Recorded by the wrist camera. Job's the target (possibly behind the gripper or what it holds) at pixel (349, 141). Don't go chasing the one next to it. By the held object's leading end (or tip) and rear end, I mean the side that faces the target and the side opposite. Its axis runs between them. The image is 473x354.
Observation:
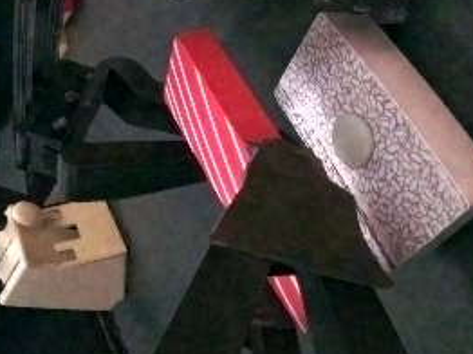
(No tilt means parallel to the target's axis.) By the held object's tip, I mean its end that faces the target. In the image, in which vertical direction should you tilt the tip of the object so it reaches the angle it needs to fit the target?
Down
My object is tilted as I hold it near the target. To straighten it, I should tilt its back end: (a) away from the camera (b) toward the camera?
b
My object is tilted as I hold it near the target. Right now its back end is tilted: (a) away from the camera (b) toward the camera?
a
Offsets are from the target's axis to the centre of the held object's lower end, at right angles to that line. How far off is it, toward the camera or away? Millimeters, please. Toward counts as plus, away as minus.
-2.4 mm
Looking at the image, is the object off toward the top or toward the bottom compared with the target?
It's off toward the bottom of the image.
